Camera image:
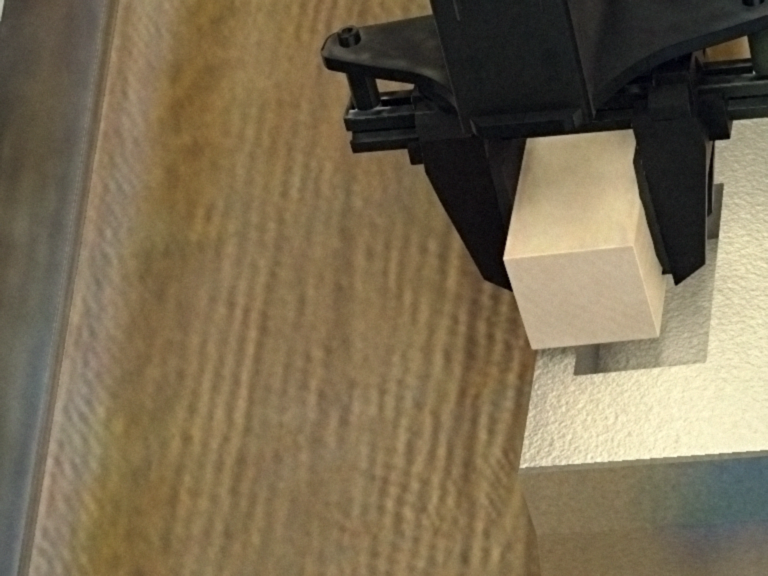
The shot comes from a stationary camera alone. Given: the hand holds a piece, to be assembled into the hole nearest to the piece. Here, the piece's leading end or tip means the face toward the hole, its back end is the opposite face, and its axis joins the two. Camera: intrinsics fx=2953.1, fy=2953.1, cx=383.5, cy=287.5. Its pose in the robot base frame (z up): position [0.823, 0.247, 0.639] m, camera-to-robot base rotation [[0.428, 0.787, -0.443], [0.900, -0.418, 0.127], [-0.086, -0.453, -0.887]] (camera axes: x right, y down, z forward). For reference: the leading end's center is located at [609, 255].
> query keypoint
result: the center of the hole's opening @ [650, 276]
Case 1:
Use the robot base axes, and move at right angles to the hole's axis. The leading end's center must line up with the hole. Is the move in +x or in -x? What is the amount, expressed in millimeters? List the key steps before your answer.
Move right ≈ 8.1 mm, along [0.24, 0.96, 0.11]
Move away from the camera ≈ -4.5 mm, along [-0.88, 0.27, -0.39]
x: 8.1 × 0.24 + -4.5 × -0.88 = 5.9 mm
Answer: 5.9 mm +x
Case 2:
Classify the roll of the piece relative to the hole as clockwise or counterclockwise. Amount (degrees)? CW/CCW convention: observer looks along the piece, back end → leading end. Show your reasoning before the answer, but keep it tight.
Across its leading end, its midline runs from [547, 260] to [671, 250]
Matched to the hole, that would run from [547, 261] to [671, 249]
So it's rolled about 1° clockwise
Answer: 1° clockwise
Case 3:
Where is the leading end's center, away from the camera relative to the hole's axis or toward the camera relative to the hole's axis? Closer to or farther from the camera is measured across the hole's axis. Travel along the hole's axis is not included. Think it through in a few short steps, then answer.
Leading end at [609, 255], hole at [650, 276]
Gap along the axis ≈ 5.8 mm
Pushed straight in, it lands at [614, 273]
Its miss has a component of 12.4 px away from the camera
Scale that way ≈ 2.76 px/mm
Offset = 12.4 / 2.76 = 4.5 mm
Answer: Away
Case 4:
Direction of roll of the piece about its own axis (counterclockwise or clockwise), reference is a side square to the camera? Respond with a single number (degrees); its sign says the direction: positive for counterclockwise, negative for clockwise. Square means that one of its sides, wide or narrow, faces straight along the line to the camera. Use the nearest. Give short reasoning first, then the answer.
Across its leading end, its midline runs from [547, 260] to [671, 250]
Square to the camera, that would run from [548, 272] to [670, 238]
So it's rolled about 16° clockwise
Answer: -16
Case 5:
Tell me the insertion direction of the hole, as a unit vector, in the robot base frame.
[0.40, 0.00, -0.92]
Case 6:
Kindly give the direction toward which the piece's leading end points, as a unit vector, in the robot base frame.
[0.41, 0.00, -0.91]
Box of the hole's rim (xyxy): [573, 182, 724, 376]
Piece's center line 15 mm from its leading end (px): [596, 207]
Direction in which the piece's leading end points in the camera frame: [0.25, 0.74, 0.63]
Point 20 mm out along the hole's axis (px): [633, 213]
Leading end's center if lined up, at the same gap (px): [645, 258]
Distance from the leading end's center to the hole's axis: 9.2 mm
